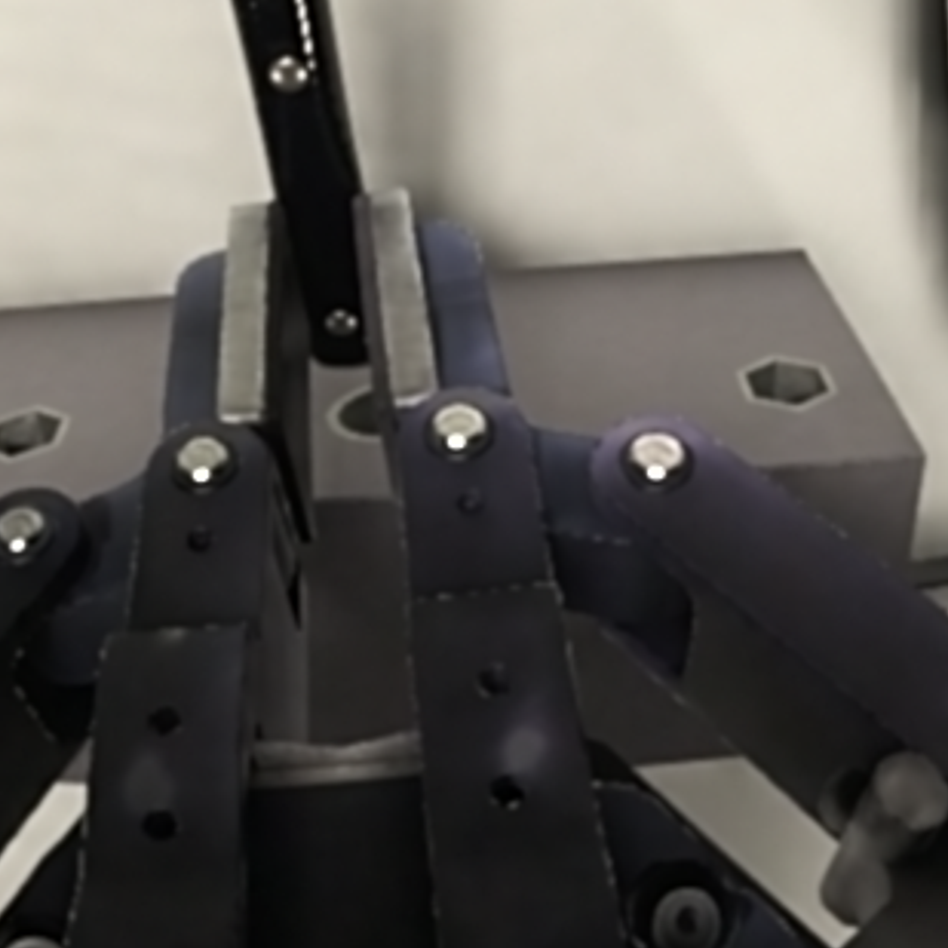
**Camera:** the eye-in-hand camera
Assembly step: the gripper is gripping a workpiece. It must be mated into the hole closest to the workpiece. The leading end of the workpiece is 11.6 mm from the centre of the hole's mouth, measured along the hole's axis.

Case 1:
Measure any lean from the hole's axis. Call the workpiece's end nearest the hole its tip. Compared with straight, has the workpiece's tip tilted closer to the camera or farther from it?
Farther from the camera.
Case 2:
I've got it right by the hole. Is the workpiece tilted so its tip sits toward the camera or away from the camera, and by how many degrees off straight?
Tip away from the camera, 19°
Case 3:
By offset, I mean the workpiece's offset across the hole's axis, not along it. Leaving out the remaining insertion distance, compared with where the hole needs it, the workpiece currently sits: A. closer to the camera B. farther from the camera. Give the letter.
A
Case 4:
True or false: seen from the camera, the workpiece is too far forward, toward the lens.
True
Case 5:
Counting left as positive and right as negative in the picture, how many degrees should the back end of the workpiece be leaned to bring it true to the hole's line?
-3°
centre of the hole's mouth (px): (396, 411)
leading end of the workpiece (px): (354, 361)
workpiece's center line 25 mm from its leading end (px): (327, 230)
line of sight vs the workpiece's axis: 42 deg
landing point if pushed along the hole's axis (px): (363, 430)
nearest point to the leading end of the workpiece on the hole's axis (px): (388, 342)
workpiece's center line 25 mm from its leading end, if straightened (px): (332, 196)
